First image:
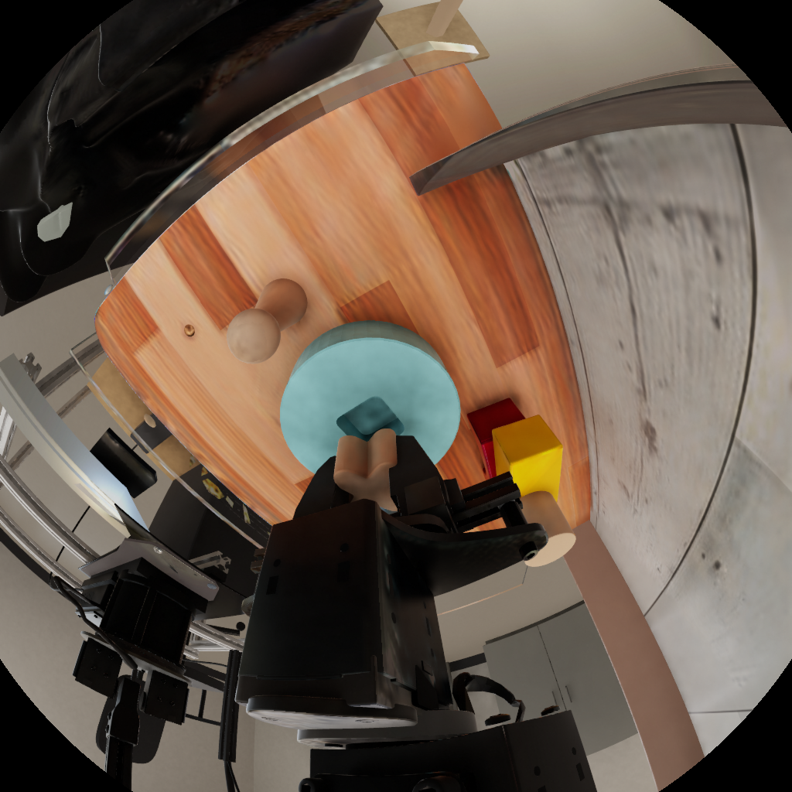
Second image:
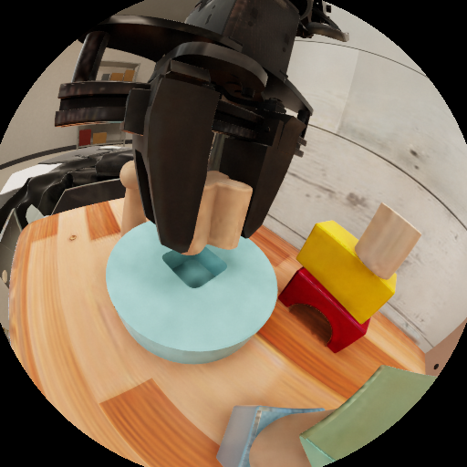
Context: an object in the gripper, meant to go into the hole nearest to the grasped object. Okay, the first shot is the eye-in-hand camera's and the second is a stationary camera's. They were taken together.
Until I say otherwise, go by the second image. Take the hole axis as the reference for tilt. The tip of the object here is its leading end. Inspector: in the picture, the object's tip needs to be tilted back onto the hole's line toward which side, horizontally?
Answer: Left

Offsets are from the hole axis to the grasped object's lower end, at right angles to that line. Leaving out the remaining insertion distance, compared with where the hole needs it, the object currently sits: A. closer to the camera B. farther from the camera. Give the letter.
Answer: A

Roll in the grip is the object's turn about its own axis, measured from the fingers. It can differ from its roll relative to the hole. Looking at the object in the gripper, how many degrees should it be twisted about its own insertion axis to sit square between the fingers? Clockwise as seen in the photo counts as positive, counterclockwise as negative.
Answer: -10°

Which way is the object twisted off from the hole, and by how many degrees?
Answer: Clockwise, 23°

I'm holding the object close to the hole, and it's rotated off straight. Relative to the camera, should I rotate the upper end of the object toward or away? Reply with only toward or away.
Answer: toward

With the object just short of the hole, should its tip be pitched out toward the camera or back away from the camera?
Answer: Back away from the camera
